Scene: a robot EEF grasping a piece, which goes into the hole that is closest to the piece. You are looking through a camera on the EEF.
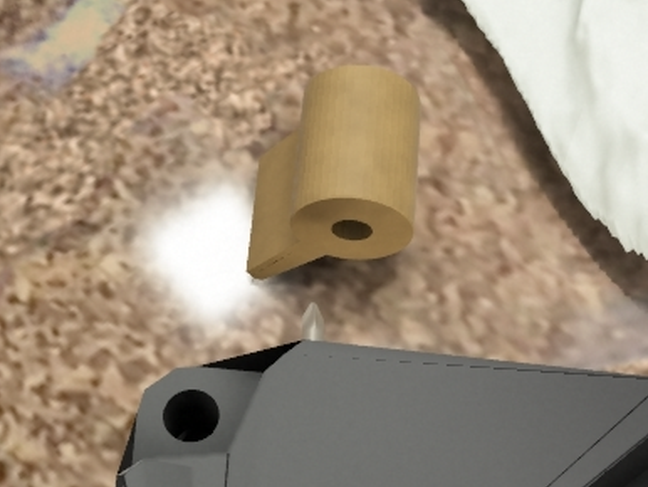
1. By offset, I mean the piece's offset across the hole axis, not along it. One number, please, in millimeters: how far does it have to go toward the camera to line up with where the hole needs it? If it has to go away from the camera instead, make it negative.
-5.7 mm
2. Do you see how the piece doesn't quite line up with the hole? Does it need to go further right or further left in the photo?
It needs to go further right.
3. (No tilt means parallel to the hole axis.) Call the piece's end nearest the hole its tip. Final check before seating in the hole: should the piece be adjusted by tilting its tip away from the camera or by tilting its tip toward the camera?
It should be adjusted by tilting its tip 17° toward the camera.
